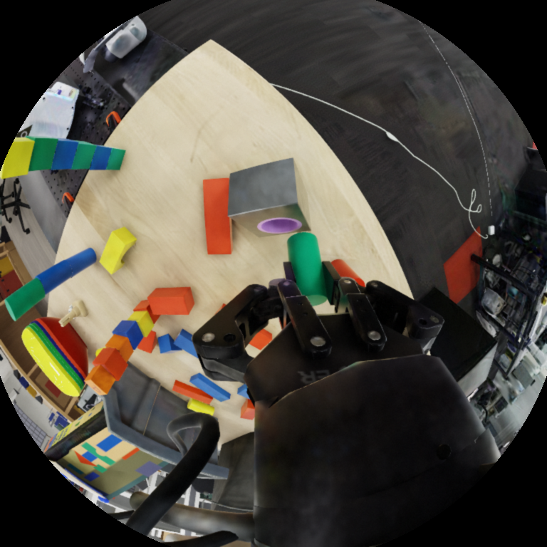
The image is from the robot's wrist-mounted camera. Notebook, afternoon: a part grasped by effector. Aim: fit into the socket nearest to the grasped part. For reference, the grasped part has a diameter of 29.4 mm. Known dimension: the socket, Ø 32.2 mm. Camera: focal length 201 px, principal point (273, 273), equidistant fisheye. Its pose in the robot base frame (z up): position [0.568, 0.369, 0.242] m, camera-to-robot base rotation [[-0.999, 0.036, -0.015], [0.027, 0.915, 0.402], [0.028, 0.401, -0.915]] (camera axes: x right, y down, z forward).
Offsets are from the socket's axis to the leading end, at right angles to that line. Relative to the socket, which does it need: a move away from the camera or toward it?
toward

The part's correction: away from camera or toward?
Toward the camera.

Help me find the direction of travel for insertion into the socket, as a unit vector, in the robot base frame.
[0.00, -0.86, -0.51]

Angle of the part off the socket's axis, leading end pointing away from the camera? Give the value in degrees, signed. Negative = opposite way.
20

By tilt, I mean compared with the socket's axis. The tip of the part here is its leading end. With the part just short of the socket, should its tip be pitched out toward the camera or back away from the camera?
Out toward the camera

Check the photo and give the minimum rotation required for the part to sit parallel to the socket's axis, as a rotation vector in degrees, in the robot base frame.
[-20, 0, 0]

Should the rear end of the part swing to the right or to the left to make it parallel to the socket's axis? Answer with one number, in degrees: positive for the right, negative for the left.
-2

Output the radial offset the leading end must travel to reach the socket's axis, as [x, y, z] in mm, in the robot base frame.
[21.6, -9.0, 14.9]

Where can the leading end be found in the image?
(302, 241)

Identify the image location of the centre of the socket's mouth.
(279, 226)

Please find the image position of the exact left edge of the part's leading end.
(286, 242)

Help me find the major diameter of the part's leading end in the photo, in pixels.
31

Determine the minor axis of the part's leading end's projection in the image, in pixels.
18

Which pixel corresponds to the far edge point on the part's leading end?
(302, 250)

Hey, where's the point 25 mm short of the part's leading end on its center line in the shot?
(305, 264)

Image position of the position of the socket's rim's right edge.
(298, 225)

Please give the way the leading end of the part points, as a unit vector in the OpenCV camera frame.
[-0.03, -0.89, 0.46]

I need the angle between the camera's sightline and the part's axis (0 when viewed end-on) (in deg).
54

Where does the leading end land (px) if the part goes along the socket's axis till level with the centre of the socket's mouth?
(301, 232)

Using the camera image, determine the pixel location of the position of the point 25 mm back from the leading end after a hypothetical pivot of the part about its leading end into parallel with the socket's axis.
(303, 267)
